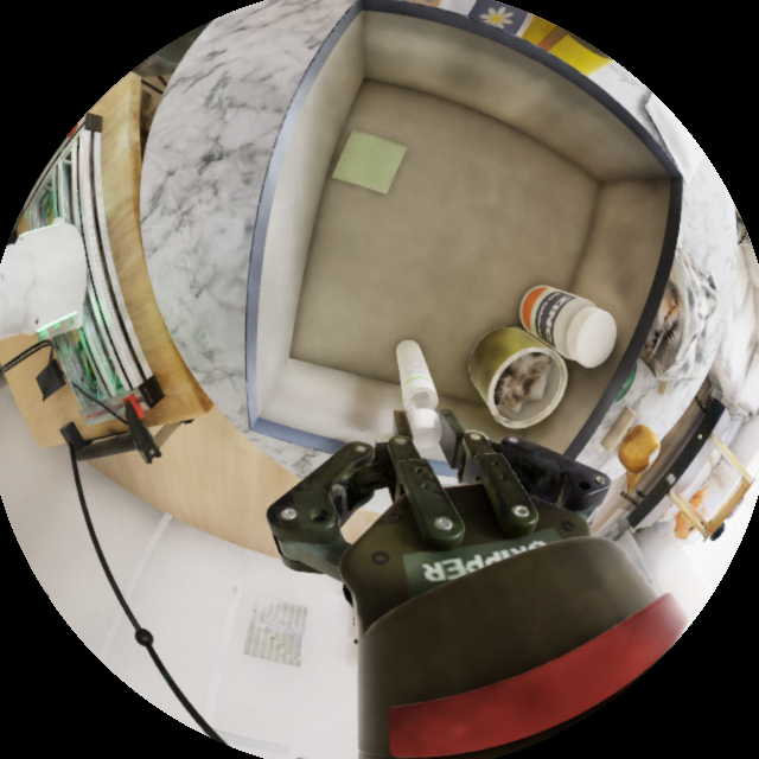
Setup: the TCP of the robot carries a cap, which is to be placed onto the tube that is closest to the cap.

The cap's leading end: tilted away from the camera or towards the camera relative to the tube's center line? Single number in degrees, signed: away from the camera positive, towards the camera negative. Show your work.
If it were straight, the cap would be seen about 37° from end-on
It's seen about 50° from end-on
Its tail end leans 50 - 37 = 13° away from the camera, so its leading end points towards the camera
Final answer: -13
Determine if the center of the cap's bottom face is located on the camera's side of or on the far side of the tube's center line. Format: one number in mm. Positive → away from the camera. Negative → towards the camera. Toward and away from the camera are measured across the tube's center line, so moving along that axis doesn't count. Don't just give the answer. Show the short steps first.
Leading end at (420, 421), tube at (421, 401)
Gap along the axis ≈ 15.0 mm
Pushed straight on, it lands at (417, 408)
Its miss has a component of 5.5 px away from the camera
Scale that way ≈ 1.23 px/mm
Offset = 5.5 / 1.23 = 4.5 mm
Final answer: 4.5
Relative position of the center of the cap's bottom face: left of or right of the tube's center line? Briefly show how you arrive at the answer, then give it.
Leading end at (420, 421), tube at (421, 401)
Gap along the axis ≈ 15.0 mm
Pushed straight on, it lands at (417, 408)
Its miss has a component of 4.6 px left
Scale that way ≈ 1.47 px/mm
Offset = 4.6 / 1.47 = 3.1 mm
Final answer: left
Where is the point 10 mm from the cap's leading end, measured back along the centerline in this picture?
(422, 433)
